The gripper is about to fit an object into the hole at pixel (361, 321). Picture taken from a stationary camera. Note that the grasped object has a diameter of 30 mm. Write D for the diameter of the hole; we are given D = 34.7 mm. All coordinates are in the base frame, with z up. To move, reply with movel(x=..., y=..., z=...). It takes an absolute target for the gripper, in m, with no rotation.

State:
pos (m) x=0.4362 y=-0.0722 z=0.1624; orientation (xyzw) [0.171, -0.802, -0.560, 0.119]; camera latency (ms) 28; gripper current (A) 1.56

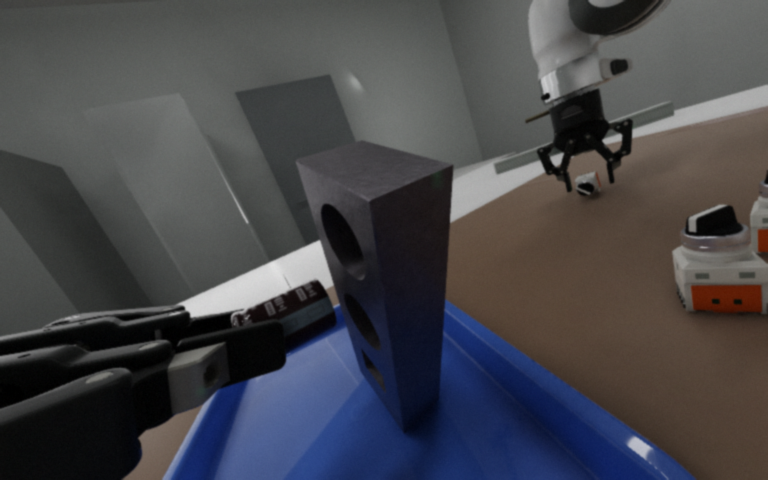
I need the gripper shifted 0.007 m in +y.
movel(x=0.4362, y=-0.0652, z=0.1624)
